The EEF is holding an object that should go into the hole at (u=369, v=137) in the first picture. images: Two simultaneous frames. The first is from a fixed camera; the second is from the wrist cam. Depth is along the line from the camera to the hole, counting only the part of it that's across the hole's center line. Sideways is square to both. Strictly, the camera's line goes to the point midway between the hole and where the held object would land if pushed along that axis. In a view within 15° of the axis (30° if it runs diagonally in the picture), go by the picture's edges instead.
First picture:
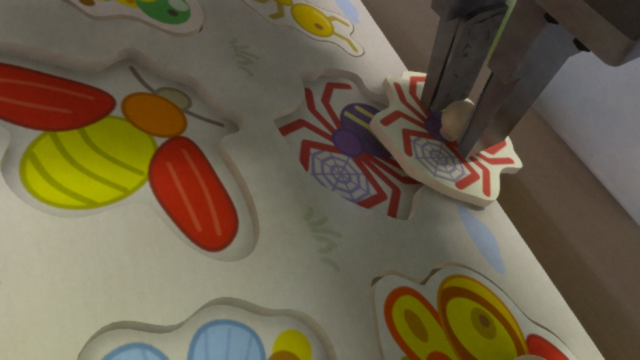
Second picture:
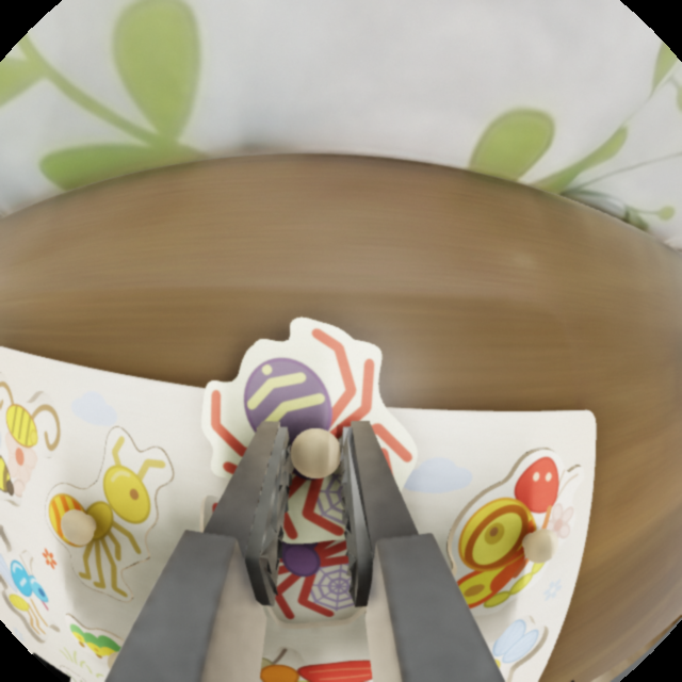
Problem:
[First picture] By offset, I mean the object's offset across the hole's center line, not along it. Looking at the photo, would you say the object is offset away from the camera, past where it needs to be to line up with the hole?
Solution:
Yes

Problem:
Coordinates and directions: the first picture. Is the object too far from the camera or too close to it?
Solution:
Too far from the camera, by 30.1 mm.

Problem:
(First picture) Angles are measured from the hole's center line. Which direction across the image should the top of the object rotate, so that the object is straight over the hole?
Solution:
Right

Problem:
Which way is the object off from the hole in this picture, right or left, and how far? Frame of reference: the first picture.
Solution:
Right, 18.8 mm

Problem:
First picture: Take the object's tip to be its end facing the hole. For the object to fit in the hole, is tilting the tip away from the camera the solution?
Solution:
No

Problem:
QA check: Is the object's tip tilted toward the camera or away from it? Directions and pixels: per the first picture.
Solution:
The tip is tilted 2° away from the camera.

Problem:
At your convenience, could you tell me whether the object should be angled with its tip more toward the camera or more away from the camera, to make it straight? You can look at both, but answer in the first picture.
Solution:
Toward
